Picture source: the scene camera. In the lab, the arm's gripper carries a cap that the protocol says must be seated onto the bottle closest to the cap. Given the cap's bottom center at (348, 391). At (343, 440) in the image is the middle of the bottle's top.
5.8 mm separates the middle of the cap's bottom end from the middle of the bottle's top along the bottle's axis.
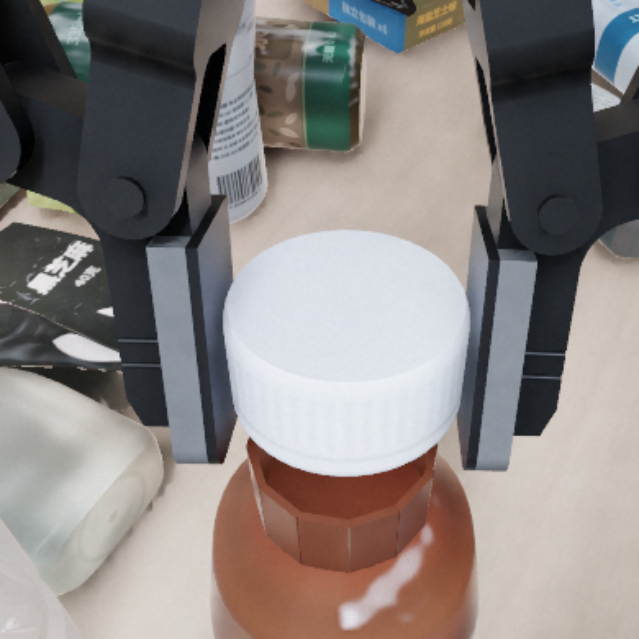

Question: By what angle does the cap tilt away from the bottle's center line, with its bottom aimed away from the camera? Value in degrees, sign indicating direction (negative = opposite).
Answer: -7.5

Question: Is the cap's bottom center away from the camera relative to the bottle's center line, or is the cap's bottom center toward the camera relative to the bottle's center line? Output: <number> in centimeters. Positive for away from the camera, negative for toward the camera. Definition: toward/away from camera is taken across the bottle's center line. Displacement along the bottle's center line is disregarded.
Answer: 0.61

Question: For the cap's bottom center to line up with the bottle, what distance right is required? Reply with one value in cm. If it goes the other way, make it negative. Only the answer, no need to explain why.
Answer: -0.09

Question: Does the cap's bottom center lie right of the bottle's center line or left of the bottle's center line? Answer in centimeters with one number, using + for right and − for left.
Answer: 0.09
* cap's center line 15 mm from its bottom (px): (348, 326)
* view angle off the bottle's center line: 33.2°
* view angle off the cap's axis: 44.0°
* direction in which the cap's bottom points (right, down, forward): [-0.06, 0.73, 0.68]
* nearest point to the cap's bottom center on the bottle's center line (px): (343, 421)
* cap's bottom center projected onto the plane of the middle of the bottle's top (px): (348, 411)
